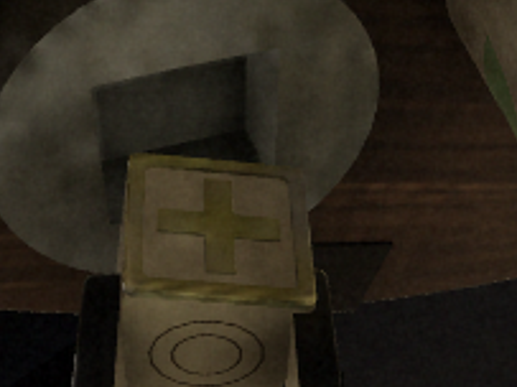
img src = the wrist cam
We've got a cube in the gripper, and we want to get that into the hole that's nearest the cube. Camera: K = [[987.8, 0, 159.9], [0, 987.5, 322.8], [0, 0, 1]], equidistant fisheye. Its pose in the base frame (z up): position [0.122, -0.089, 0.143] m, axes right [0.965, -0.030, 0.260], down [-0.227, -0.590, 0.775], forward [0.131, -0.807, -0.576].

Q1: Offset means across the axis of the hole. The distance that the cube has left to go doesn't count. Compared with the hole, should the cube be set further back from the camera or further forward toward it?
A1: Further forward
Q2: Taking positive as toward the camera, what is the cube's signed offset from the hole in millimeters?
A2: -10.1 mm
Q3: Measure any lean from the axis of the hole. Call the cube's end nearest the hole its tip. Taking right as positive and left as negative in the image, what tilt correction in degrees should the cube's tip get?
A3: -15.4°
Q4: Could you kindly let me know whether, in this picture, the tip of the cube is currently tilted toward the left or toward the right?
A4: The tip is tilted toward the right.
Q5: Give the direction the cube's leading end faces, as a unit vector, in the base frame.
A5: [0.27, 0.01, -0.96]
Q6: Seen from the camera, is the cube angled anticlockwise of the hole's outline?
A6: No
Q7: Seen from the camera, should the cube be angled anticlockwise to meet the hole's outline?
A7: Yes
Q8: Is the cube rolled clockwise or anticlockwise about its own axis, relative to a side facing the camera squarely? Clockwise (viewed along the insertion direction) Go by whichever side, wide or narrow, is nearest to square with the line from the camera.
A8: Clockwise
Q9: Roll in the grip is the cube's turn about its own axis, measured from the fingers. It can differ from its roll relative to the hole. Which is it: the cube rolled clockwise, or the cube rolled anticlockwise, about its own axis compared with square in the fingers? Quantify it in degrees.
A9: 8.3° clockwise
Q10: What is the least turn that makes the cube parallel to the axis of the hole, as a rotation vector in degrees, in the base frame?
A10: [0, 16, 0]
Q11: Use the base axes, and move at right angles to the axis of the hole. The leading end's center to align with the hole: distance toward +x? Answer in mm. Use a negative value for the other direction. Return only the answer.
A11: 0.3
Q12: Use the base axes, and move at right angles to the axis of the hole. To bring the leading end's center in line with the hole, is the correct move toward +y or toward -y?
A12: +y
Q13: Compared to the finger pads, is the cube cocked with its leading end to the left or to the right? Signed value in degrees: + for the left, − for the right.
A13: 0.1
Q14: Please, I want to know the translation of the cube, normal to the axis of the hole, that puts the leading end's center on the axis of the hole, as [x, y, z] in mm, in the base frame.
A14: [0.3, 10.6, 0.0]
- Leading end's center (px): (204, 219)
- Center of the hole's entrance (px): (190, 141)
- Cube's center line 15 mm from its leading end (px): (205, 286)
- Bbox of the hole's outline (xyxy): [90, 47, 279, 226]
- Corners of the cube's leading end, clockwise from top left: (129, 150), (303, 166), (268, 280), (115, 268)
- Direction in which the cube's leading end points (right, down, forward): [0.01, -0.81, 0.58]
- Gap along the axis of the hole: 9.5 mm
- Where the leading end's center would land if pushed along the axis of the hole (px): (189, 183)
